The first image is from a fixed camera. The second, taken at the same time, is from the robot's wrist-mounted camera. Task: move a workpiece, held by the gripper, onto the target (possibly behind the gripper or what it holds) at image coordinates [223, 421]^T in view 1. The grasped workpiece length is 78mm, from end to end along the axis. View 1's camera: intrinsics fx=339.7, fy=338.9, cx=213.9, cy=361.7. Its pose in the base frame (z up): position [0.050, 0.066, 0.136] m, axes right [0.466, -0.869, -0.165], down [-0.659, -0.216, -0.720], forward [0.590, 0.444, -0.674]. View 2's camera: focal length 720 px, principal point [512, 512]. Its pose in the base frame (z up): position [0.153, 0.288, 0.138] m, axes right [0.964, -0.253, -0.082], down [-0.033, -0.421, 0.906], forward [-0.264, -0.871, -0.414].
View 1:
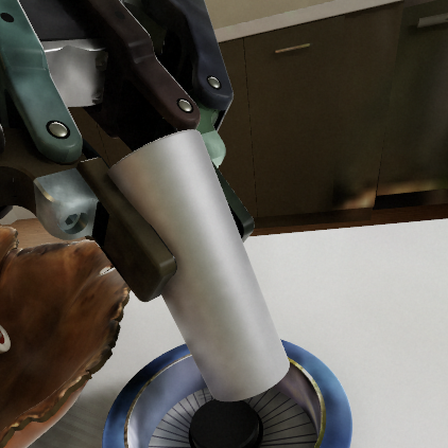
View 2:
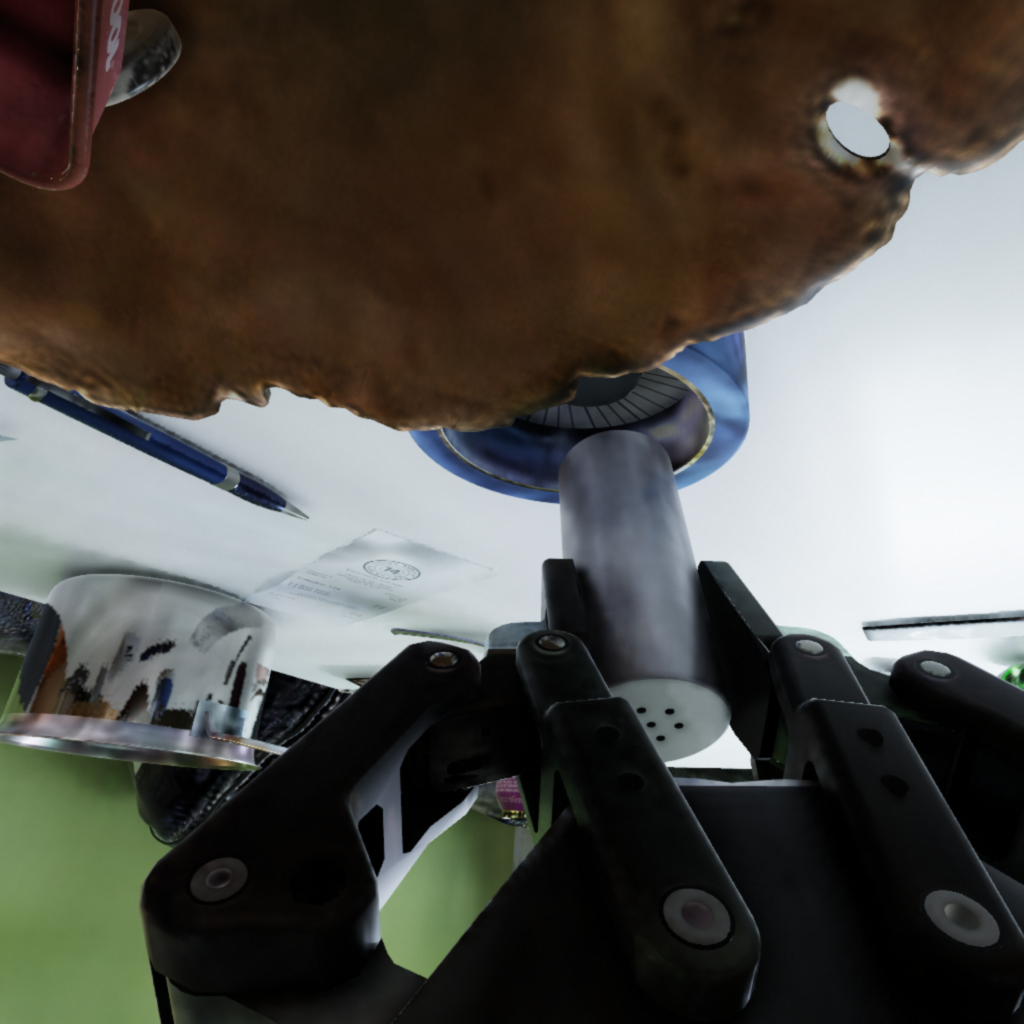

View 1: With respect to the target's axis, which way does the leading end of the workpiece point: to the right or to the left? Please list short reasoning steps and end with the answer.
Leading end at [249, 376]
50 mm back along its center line: [192, 248]
If it were straight, that would be at [231, 251]
The difference has a component of 37.2 px to the left
At about 3.33 px/mm, that's 37.2 / 3.33 = 11.2 mm
Its back end leans asin(11.2 / 50) = 13° that way, so its leading end points to the right
Final answer: right
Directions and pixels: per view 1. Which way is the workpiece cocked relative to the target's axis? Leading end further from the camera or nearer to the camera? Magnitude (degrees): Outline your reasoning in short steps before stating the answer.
If it were straight, the workpiece would be seen about 44° from end-on
It's seen about 65° from end-on
Its back end leans 65 - 44 = 21° further from the camera, so its leading end points nearer to the camera
Final answer: nearer, 21°
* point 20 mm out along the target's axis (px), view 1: [215, 390]
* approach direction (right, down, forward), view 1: [0.17, 0.72, 0.67]
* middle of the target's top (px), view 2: [586, 379]
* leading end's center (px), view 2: [614, 476]
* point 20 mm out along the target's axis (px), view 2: [583, 441]
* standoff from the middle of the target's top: 25.0 mm
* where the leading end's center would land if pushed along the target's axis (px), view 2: [616, 400]
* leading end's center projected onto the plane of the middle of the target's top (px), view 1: [254, 417]
